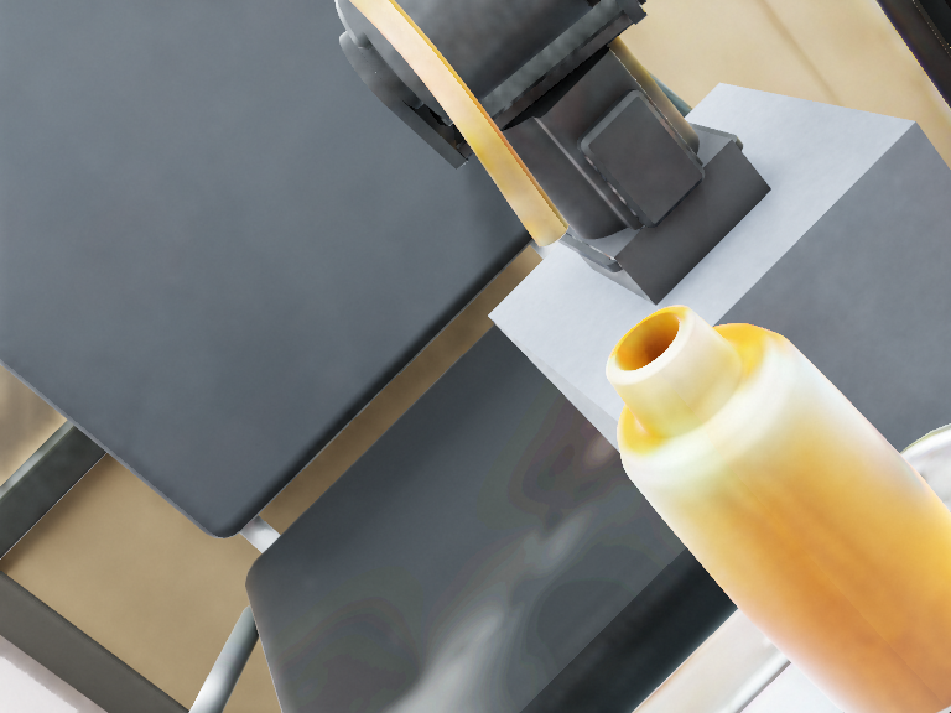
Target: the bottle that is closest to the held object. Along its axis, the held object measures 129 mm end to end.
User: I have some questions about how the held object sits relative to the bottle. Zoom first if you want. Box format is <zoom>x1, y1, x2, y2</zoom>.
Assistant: <zoom>390, 100, 780, 490</zoom>
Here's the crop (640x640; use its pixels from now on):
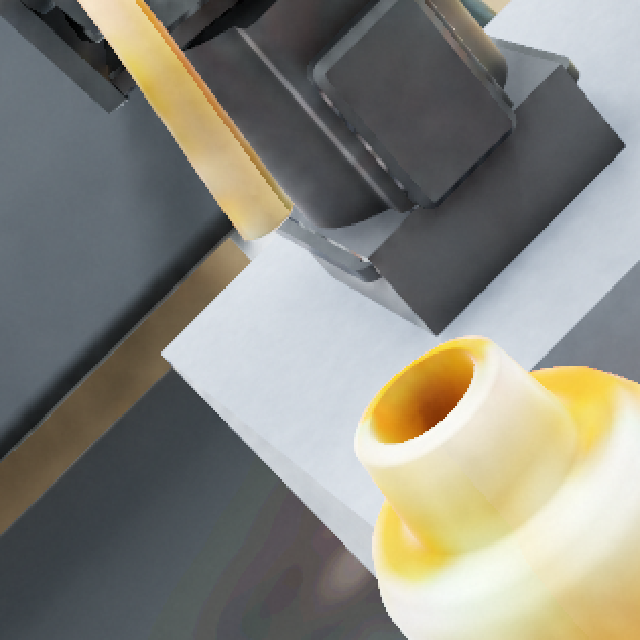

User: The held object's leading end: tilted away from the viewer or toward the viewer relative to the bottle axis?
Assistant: Toward

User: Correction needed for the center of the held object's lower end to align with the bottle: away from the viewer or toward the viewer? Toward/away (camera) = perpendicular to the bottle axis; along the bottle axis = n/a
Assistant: Toward

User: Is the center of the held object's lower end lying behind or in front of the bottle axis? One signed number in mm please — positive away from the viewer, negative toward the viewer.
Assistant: 2.6

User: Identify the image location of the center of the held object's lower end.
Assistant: (273, 226)

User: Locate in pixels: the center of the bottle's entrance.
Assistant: (421, 397)

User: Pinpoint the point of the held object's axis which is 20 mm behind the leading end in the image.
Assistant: (156, 92)

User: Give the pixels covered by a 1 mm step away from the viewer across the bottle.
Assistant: 4.1

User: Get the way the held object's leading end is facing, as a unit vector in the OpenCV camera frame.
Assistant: [0.65, 0.71, 0.26]

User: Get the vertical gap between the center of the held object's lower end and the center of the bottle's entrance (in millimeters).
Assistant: 27.2

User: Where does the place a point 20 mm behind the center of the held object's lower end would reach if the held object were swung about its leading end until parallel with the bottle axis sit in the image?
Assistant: (158, 99)

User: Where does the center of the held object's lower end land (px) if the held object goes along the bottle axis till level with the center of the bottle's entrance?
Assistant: (418, 386)

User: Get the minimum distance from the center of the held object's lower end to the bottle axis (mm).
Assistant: 2.6
